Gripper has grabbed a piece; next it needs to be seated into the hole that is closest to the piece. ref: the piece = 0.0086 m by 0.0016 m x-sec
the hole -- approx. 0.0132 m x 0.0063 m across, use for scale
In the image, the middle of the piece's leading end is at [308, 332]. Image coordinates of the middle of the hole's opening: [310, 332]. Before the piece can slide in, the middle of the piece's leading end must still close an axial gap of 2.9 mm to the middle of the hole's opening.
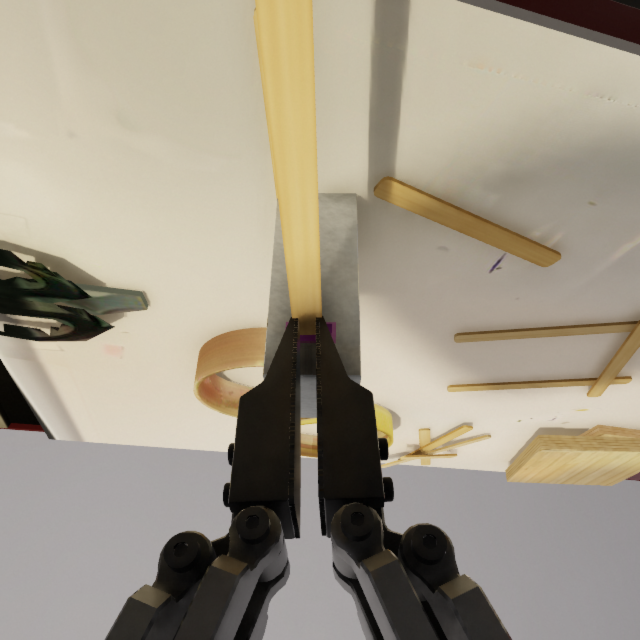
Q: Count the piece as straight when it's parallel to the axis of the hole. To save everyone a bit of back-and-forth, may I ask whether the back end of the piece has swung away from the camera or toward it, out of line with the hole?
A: Away

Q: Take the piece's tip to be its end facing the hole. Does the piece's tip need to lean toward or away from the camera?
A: It needs to lean away from the camera.

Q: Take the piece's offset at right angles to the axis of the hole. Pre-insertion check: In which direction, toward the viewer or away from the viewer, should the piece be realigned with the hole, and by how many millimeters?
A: Away from the viewer, 1.6 mm

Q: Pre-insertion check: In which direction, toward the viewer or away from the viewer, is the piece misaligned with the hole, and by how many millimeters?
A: Toward the viewer, 1.6 mm
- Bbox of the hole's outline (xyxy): [288, 323, 331, 341]
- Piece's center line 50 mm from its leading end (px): [299, 209]
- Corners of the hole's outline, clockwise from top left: [289, 323], [331, 323], [331, 341], [288, 341]
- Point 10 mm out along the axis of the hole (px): [309, 315]
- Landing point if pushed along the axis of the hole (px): [308, 337]
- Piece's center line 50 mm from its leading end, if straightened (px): [300, 222]
